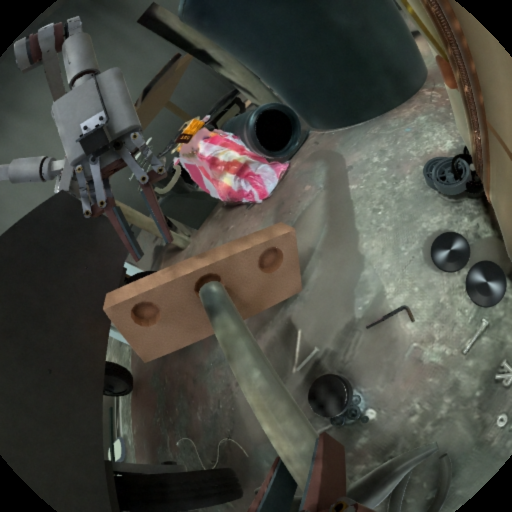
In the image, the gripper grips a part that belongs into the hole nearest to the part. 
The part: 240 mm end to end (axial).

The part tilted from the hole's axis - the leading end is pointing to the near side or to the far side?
near side

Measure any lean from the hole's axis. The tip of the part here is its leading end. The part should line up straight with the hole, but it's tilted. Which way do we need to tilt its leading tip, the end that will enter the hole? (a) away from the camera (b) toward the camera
a

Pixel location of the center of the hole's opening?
(209, 287)

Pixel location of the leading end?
(211, 290)

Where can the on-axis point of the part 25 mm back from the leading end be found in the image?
(218, 307)

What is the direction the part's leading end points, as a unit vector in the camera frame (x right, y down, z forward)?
[-0.43, -0.55, 0.72]

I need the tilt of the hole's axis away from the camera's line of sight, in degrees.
34

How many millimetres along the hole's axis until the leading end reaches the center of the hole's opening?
6 mm

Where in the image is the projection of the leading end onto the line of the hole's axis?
(211, 290)

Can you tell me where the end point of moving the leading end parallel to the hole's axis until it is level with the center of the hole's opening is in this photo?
(209, 287)
